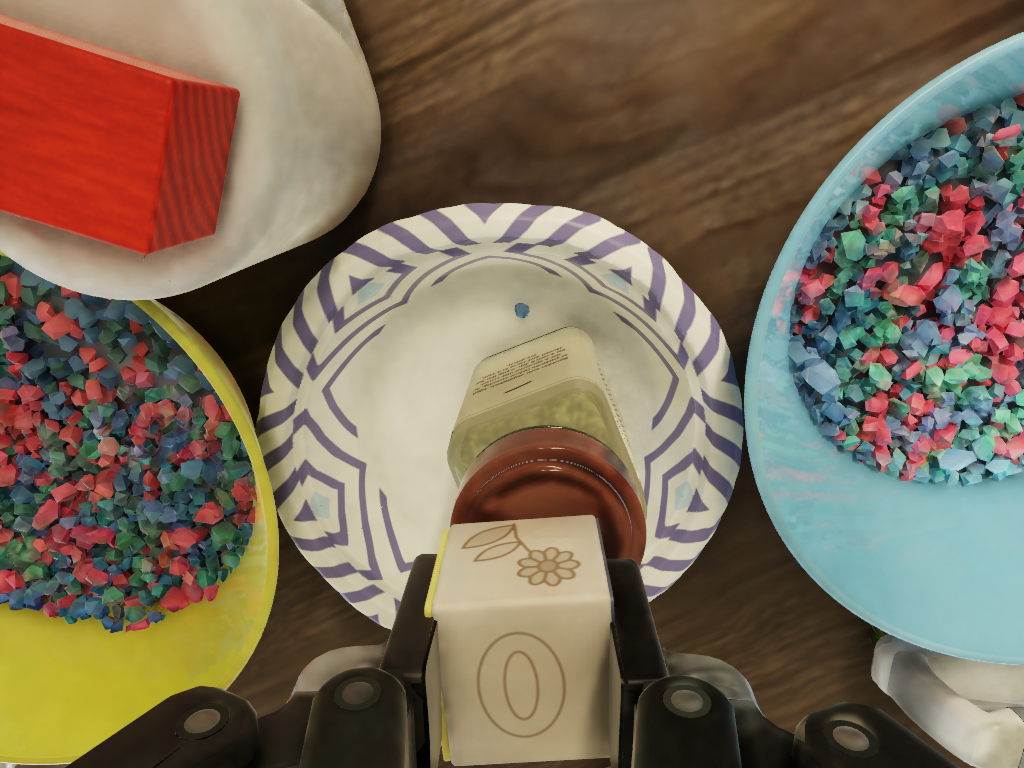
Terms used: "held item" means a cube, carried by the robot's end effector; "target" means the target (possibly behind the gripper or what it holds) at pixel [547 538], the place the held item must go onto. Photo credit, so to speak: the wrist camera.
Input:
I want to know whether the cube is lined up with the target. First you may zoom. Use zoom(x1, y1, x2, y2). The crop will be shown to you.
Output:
zoom(310, 368, 710, 768)
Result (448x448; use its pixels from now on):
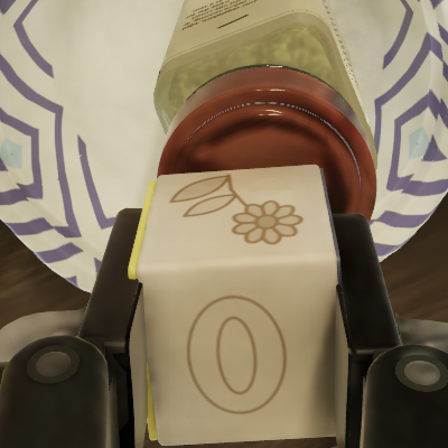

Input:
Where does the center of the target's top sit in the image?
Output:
[266, 190]

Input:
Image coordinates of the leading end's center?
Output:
[242, 246]

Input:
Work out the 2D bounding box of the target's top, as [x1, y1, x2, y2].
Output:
[155, 87, 377, 285]

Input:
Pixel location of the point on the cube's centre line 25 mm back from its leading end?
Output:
[241, 334]

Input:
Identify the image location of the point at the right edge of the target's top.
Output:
[377, 192]

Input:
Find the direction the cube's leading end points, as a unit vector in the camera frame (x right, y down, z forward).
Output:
[0.02, -0.26, 0.97]

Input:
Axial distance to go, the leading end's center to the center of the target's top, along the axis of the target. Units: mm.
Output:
20.6 mm

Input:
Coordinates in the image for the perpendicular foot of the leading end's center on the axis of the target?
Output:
[267, 247]

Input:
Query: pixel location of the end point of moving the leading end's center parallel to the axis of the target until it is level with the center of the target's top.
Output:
[244, 189]

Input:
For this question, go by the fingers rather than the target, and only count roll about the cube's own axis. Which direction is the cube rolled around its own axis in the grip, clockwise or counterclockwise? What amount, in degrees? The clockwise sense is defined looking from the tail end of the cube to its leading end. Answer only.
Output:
counterclockwise, 5 degrees

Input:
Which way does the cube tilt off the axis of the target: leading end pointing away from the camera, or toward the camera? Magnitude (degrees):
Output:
away, 2 degrees

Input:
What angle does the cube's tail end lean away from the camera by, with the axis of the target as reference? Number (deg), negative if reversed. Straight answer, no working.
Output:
-2

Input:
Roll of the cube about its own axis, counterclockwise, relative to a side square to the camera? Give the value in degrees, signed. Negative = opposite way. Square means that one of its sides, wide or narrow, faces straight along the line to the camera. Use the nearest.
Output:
5

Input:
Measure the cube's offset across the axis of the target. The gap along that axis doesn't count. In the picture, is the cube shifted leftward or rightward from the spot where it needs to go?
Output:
It's shifted leftward.

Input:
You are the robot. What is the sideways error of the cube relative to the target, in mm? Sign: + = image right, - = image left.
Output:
-4.3 mm

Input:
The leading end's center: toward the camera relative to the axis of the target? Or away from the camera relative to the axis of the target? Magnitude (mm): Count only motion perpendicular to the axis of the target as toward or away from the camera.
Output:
toward, 0.2 mm

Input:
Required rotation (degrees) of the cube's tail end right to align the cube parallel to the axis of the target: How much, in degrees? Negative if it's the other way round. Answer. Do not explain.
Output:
-1

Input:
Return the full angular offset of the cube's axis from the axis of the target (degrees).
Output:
2 degrees
